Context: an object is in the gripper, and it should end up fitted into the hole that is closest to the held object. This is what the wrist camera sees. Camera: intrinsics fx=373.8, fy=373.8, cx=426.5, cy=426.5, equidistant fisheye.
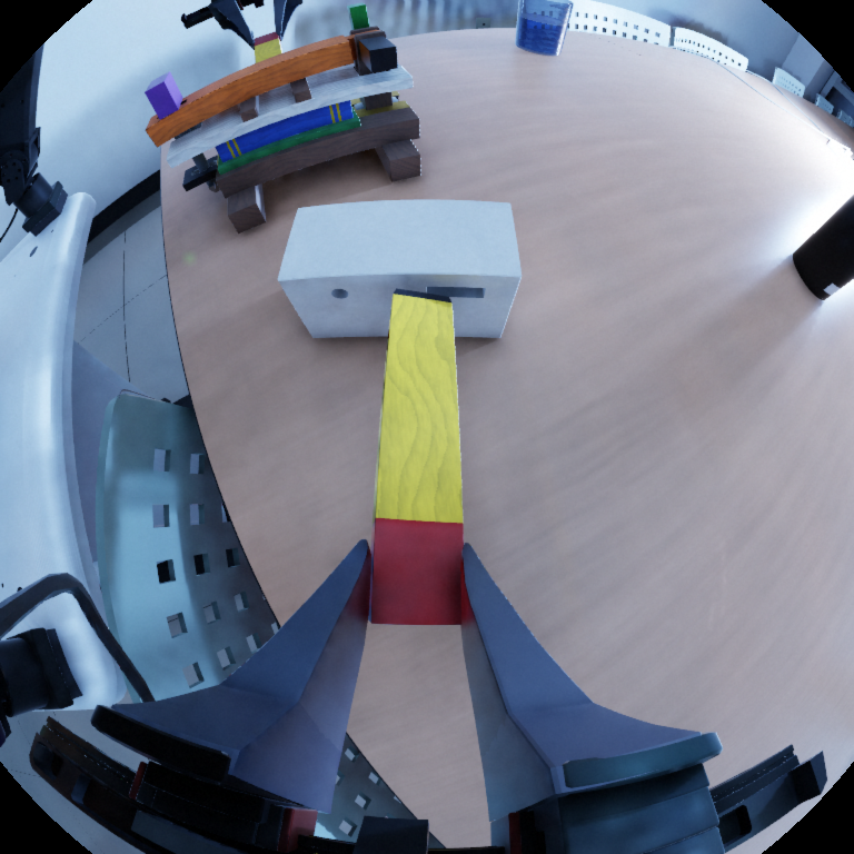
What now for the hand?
Tilt the object's tail end 13 deg away from the viewer, pivoting on its leading end. Twist it 12 deg anticlockwise, as seen from its tail end. Shift the object 15.1 mm to the right and 10.1 mm away from the viewer. Then slide it straight in.

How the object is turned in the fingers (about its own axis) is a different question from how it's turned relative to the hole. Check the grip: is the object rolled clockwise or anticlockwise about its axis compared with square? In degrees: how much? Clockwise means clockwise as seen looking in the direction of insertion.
Clockwise, 13 deg

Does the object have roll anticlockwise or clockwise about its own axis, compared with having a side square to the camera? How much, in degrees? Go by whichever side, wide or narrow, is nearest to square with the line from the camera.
Clockwise, 10 deg
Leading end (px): (422, 293)
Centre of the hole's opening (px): (455, 292)
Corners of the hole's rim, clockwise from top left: (426, 286), (485, 288), (483, 298), (426, 296)
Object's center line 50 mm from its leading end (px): (419, 387)
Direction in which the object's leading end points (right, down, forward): [0.02, -0.89, 0.45]
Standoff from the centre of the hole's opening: 7.6 mm
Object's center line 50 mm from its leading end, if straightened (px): (419, 400)
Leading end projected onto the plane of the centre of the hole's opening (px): (423, 279)
